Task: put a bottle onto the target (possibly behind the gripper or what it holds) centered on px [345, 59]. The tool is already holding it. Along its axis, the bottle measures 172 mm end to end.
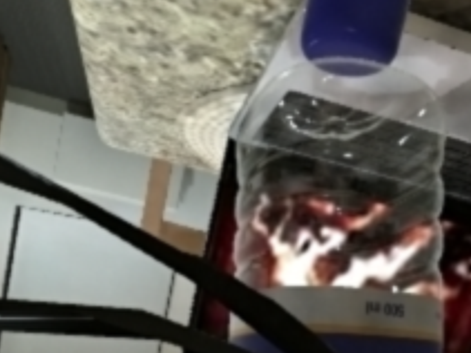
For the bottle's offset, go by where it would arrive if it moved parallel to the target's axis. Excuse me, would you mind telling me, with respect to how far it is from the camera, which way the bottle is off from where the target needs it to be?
Too far from the camera
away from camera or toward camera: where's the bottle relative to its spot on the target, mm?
away from camera, 5.4 mm
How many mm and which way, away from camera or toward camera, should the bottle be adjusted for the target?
5.4 mm toward the camera.
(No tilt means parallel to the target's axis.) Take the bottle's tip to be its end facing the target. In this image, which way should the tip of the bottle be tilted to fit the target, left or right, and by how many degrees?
Right, 10.2 degrees
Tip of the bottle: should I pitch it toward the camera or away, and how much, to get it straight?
Toward, 9.0°
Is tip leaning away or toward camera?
away
